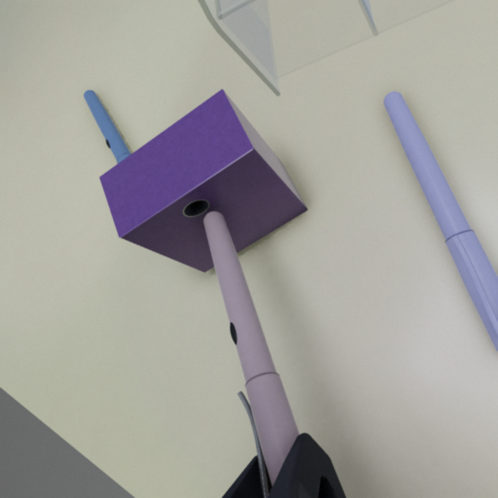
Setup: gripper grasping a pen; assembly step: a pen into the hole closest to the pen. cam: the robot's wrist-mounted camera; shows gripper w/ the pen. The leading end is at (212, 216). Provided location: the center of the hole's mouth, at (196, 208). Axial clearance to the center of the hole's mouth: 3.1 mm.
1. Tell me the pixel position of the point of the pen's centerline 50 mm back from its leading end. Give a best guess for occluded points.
(238, 302)
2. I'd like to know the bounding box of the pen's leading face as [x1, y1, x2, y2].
[203, 209, 222, 223]
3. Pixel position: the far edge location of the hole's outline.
(199, 214)
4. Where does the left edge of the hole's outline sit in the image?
(184, 213)
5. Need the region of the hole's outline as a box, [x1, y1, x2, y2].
[184, 200, 208, 216]
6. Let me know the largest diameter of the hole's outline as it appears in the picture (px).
26 px
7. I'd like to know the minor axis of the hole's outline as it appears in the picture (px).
13 px
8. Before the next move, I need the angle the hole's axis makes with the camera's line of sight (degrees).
58.6°
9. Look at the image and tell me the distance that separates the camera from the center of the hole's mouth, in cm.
21.4 cm
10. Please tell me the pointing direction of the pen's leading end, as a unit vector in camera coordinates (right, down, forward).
[-0.26, -0.75, 0.60]
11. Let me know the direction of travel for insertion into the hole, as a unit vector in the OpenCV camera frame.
[-0.38, -0.83, 0.41]
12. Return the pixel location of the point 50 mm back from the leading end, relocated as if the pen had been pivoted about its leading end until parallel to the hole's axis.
(253, 308)
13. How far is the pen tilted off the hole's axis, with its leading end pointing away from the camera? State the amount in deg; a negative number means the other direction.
12.8
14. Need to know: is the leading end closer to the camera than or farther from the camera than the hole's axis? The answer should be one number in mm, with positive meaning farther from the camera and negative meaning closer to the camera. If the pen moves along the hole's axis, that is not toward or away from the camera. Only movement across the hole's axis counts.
8
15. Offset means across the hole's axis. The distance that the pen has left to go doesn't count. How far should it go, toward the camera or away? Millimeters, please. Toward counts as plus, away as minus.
+8 mm
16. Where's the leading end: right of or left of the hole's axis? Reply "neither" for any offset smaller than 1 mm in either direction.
Right
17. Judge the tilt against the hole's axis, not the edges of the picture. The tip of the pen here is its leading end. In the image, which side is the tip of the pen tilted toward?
Right
